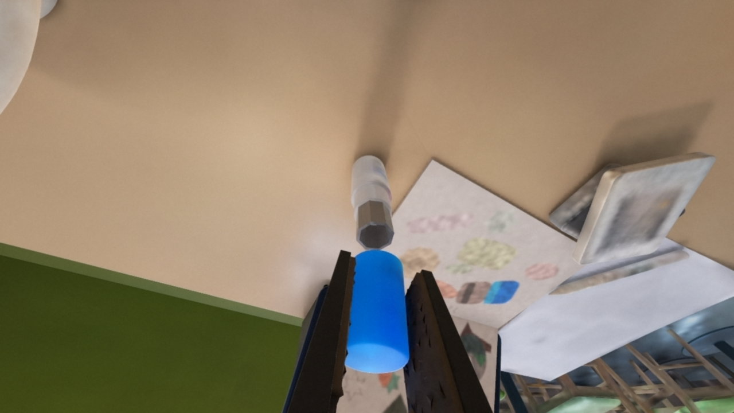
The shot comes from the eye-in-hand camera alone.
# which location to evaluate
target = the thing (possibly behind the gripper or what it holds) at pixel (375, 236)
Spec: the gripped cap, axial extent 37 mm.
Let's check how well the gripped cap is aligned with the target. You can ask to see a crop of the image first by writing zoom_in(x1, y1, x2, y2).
zoom_in(250, 183, 480, 413)
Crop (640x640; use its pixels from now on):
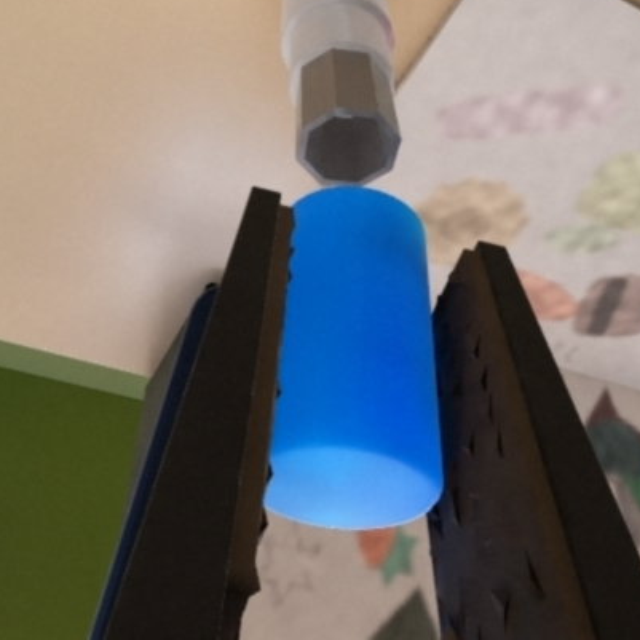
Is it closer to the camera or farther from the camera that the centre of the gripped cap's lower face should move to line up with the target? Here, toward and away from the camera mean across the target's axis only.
Closer
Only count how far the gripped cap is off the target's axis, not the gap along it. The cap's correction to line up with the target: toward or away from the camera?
Toward
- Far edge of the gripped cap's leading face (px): [356, 282]
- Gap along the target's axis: 1.33 cm
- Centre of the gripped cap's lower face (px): [351, 236]
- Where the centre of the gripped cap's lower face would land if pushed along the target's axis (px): [346, 180]
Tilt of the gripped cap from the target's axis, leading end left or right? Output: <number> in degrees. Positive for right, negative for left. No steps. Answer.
+6.4
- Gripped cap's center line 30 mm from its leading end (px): [342, 427]
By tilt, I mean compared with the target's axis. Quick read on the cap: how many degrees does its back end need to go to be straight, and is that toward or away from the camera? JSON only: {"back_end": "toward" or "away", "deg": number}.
{"back_end": "toward", "deg": 1.9}
